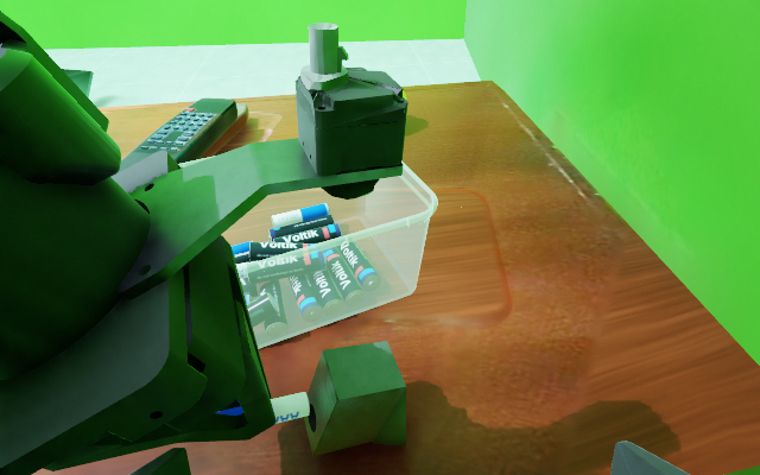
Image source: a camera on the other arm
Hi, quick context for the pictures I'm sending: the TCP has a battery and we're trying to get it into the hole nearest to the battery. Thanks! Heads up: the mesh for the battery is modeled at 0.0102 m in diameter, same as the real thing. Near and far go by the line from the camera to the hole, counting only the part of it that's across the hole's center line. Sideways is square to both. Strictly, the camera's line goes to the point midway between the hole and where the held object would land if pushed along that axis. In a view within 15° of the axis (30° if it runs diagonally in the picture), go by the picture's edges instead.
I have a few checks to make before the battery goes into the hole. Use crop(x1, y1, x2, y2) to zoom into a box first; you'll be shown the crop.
crop(250, 340, 370, 460)
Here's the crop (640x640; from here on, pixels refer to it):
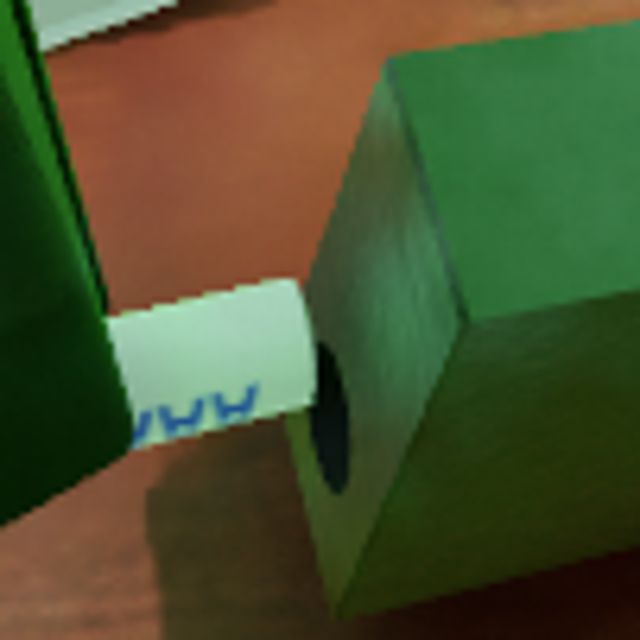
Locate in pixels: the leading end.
[304, 339]
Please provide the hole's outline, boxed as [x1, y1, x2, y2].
[306, 339, 351, 496]
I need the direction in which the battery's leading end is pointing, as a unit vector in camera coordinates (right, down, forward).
[0.92, -0.09, 0.38]
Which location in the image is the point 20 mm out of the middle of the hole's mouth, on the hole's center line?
[94, 466]
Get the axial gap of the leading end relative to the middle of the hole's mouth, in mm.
3.0
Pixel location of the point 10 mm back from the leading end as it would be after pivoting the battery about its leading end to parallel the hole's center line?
[186, 362]
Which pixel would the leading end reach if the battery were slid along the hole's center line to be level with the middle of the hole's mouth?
[338, 332]
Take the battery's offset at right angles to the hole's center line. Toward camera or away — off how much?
6.7 mm toward the camera.
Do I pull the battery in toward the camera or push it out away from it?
Push it out away from the camera, 6.7 mm.
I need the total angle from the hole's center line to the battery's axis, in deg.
5
